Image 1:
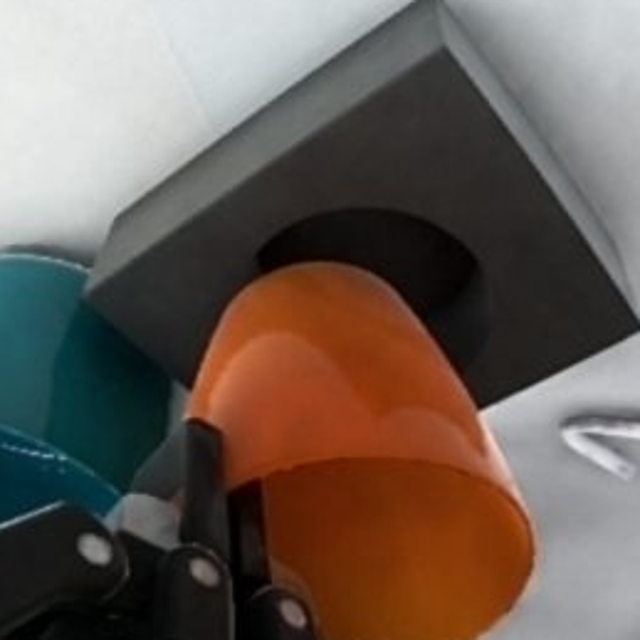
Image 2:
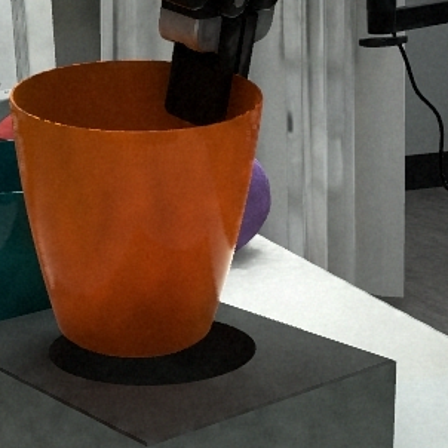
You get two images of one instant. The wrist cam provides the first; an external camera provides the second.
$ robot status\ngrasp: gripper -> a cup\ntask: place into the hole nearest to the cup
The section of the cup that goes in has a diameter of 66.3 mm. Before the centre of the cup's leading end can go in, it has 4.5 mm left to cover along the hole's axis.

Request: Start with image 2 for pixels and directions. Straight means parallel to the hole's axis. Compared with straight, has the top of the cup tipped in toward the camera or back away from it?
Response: It has tipped 9 degrees in toward the camera.

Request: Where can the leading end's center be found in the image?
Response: [134, 322]

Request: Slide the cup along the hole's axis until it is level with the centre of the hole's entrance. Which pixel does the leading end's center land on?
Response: [134, 334]

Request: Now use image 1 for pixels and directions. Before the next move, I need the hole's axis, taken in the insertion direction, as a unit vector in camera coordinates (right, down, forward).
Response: [0.12, -0.65, 0.75]

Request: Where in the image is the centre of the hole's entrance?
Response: [365, 316]

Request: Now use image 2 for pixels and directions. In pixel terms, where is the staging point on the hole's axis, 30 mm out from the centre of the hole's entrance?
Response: [149, 258]

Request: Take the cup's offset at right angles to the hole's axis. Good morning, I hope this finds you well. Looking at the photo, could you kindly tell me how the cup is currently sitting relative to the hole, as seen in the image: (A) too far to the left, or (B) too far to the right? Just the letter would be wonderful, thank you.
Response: A

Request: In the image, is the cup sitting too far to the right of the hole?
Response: No

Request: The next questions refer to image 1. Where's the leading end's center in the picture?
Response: [314, 341]

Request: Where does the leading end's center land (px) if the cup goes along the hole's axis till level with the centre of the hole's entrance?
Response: [315, 330]

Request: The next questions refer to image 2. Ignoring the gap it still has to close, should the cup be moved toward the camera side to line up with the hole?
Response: Yes

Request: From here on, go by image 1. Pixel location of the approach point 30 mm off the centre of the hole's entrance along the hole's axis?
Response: [361, 396]

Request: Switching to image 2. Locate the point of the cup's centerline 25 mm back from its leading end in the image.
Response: [134, 253]

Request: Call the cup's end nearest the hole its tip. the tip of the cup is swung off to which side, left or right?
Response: left

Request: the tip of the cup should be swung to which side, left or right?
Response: right

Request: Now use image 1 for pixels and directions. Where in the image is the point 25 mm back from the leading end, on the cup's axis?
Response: [323, 407]

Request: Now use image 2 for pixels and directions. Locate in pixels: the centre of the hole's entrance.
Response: [151, 347]
